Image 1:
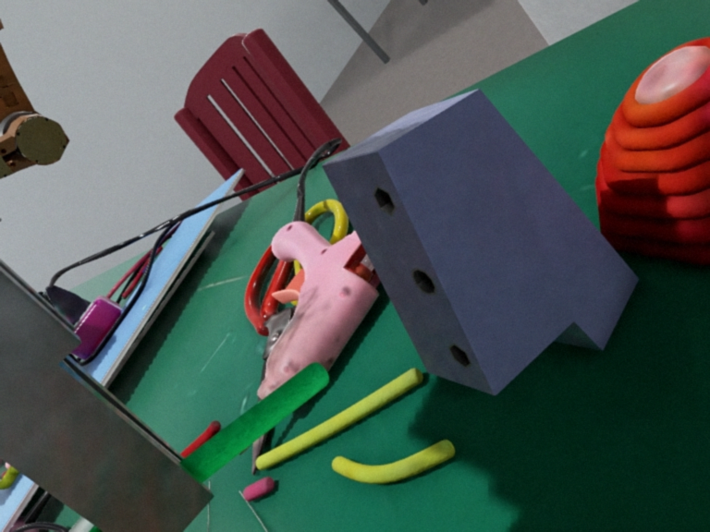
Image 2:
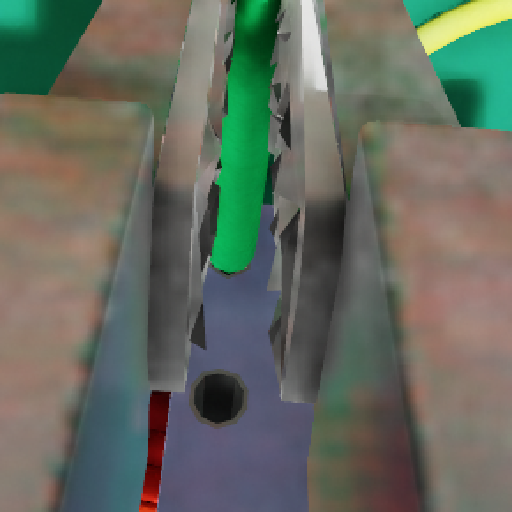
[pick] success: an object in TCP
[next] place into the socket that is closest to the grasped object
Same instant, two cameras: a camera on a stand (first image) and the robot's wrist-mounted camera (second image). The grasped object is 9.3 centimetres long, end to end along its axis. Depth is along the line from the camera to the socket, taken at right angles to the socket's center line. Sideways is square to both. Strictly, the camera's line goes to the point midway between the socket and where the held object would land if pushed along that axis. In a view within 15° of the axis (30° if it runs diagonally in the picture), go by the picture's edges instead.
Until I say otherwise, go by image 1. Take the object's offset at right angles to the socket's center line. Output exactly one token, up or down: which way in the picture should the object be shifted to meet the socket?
up

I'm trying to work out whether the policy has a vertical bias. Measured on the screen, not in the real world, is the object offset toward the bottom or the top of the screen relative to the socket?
Bottom
